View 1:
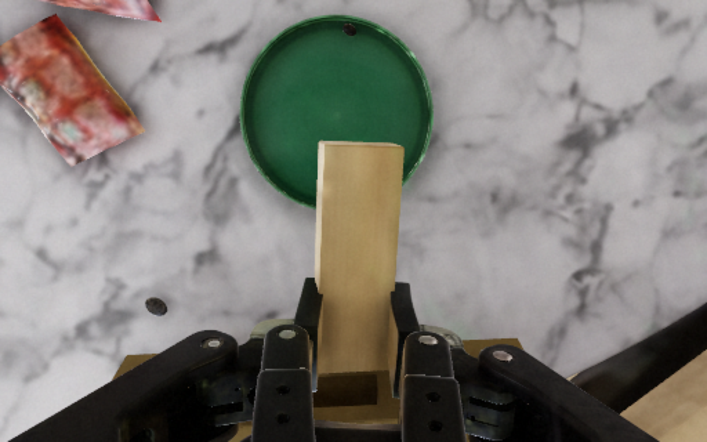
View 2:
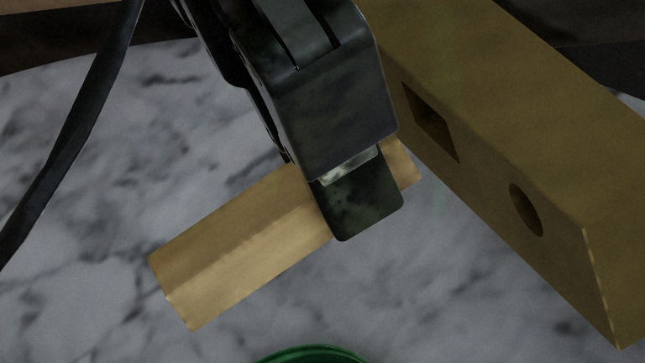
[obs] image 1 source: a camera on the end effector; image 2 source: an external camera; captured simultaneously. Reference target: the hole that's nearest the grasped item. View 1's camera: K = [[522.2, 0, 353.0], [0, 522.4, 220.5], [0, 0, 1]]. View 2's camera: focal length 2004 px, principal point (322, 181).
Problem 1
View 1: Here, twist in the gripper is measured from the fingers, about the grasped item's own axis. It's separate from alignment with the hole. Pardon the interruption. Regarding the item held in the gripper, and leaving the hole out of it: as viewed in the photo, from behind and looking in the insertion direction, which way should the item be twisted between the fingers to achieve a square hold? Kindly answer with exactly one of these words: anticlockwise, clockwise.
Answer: clockwise
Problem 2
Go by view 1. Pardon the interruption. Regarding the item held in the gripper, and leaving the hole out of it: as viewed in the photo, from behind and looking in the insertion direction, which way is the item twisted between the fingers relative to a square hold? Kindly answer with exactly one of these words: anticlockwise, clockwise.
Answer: anticlockwise
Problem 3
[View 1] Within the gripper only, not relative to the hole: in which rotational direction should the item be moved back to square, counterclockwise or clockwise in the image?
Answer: Clockwise
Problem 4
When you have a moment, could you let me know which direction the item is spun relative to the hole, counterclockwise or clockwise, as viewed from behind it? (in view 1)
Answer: Counterclockwise
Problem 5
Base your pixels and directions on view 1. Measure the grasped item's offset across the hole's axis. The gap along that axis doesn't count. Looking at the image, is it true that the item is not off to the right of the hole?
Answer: No
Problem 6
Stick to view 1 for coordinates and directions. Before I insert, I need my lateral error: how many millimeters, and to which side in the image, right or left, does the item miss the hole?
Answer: 3.5 mm, right
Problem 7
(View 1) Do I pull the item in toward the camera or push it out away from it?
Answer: Pull it in toward the camera, 2.4 mm.
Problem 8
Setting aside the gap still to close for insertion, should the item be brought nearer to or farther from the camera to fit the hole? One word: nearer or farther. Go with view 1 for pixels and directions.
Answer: nearer
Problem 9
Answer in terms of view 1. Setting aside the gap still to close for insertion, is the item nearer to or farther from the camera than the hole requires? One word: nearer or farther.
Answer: farther
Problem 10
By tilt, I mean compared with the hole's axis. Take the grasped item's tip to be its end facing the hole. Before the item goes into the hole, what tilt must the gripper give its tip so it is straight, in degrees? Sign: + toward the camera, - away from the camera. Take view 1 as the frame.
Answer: -9°
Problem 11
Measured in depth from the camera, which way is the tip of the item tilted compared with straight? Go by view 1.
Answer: Toward the camera
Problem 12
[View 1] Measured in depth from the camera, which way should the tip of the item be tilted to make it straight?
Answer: Away from the camera
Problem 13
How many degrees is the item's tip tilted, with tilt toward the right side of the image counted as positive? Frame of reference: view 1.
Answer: -5°
